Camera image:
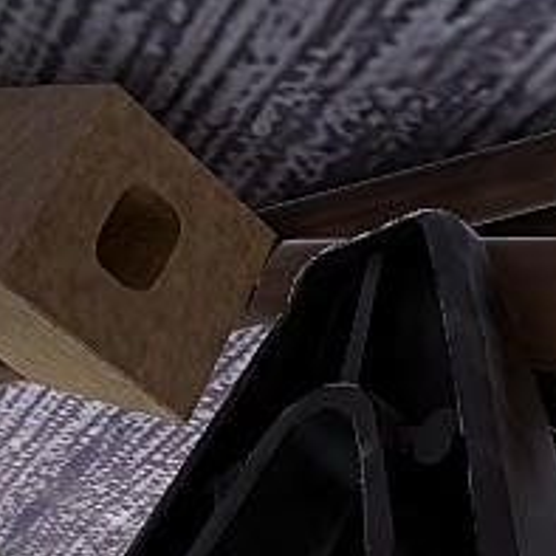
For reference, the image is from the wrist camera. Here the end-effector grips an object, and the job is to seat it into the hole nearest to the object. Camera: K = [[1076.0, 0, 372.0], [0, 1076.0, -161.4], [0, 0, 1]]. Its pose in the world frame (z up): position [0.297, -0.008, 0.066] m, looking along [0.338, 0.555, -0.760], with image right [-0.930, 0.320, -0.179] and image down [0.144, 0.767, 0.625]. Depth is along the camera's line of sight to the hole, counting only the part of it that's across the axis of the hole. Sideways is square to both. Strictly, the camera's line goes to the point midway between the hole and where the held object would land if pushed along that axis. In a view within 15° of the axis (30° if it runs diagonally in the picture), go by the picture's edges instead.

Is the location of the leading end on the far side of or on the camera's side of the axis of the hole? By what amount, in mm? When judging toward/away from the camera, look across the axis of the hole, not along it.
0 mm
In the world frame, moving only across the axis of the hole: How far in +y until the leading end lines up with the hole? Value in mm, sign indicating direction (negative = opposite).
-1
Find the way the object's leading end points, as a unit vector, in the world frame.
[0.89, 0.39, -0.25]
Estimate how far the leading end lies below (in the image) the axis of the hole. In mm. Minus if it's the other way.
3
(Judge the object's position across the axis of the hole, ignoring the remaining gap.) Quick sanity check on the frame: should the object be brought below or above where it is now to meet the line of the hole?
Above
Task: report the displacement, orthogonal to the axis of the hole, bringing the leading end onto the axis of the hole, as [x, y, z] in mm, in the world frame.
[-0.4, -1.2, -2.8]
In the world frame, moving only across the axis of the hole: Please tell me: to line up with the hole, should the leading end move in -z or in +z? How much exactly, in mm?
-z, 3 mm
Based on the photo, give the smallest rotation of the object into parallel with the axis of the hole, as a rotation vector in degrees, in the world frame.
[-2, -1, -9]
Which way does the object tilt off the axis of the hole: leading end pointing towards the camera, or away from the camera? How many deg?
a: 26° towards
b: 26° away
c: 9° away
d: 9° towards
c
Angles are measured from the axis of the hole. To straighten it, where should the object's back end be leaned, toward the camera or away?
It should be leaned away from the camera.
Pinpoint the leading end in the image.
(289, 293)
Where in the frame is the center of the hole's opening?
(139, 236)
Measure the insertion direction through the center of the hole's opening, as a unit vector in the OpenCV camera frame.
[-0.76, 0.17, 0.63]
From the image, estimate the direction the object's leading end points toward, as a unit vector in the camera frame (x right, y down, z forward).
[-0.66, 0.27, 0.71]
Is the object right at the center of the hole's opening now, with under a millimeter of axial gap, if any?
no
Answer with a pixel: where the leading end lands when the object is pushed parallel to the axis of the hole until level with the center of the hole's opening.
(131, 270)
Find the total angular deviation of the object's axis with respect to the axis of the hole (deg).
9°
